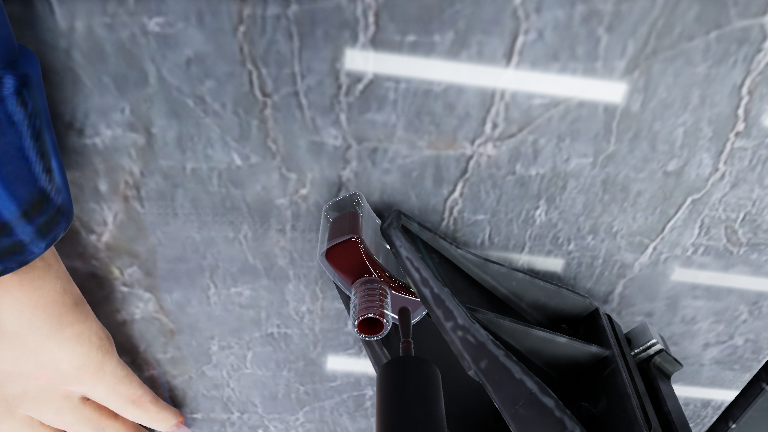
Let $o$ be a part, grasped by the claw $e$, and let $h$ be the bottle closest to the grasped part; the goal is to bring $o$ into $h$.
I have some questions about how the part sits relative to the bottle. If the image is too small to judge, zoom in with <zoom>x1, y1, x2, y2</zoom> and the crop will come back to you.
<zoom>310, 240, 480, 410</zoom>
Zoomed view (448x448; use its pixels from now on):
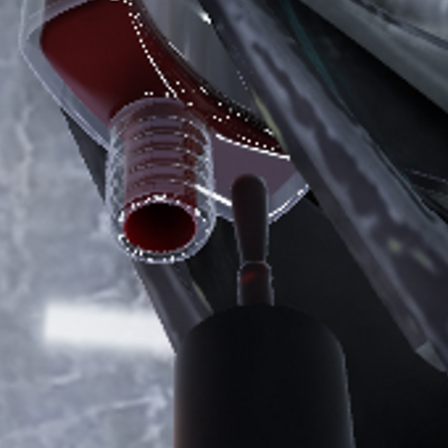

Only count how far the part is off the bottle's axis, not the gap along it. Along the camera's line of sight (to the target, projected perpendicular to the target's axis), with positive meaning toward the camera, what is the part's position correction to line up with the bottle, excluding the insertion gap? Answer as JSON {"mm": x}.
{"mm": -7.5}

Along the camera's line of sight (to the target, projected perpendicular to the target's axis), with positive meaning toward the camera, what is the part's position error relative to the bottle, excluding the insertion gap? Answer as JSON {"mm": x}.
{"mm": 7.5}

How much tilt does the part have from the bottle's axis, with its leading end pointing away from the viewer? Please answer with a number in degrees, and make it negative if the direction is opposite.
6

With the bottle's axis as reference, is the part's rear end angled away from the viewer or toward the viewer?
toward

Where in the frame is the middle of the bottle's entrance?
[159, 228]

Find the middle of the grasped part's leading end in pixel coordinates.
[248, 184]

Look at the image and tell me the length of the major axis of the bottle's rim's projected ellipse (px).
69

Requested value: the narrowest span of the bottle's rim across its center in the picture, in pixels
48

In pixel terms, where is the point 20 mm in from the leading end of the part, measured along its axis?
[255, 325]

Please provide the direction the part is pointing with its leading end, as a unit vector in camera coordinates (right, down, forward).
[0.00, -0.50, 0.87]

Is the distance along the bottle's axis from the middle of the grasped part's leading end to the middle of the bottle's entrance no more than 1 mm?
yes

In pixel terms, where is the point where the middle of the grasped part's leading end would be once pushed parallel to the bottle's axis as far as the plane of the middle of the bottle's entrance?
[248, 178]
